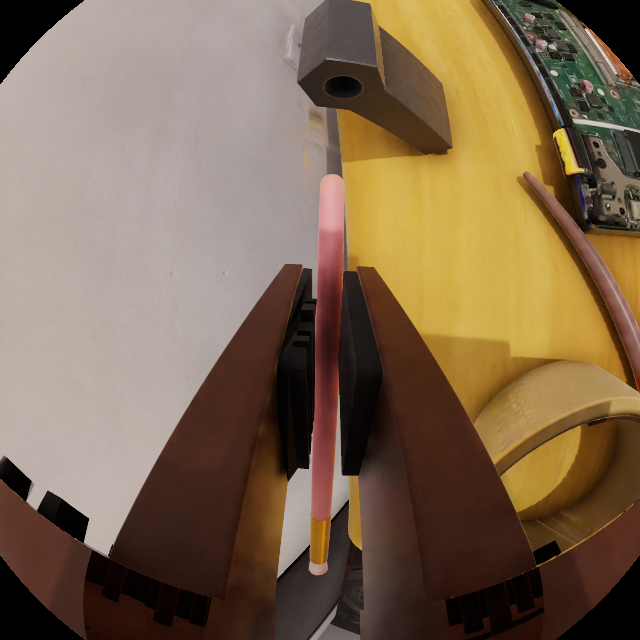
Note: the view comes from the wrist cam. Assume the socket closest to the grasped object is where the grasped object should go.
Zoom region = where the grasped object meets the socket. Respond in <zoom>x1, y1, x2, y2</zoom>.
<zoom>230, 40, 490, 300</zoom>
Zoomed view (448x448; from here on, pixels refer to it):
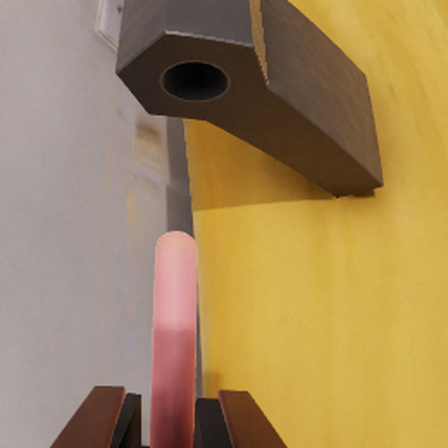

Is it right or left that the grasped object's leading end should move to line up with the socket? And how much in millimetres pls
Right, 3 mm

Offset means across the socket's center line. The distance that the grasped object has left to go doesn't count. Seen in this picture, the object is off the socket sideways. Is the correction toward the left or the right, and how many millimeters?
Toward the right, 3 mm

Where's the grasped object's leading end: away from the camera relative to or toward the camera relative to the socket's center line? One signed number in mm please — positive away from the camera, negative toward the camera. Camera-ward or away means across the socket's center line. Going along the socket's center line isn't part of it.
5

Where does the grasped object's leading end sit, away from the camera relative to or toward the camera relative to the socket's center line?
Away

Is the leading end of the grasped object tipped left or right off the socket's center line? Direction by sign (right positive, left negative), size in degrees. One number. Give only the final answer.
-1

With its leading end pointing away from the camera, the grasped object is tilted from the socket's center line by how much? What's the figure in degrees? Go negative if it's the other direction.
1

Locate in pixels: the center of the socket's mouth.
(195, 82)

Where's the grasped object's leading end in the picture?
(176, 234)

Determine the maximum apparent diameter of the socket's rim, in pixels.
66 px

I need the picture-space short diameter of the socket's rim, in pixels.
38 px

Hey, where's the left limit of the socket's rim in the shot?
(162, 81)

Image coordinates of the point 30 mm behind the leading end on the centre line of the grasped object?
(172, 412)

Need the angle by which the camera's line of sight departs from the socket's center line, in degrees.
48°

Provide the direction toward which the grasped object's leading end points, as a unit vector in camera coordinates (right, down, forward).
[0.03, -0.99, -0.11]

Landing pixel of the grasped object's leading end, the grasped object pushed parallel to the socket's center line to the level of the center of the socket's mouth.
(180, 98)

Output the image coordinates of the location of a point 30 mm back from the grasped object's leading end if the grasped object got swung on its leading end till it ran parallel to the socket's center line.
(170, 412)
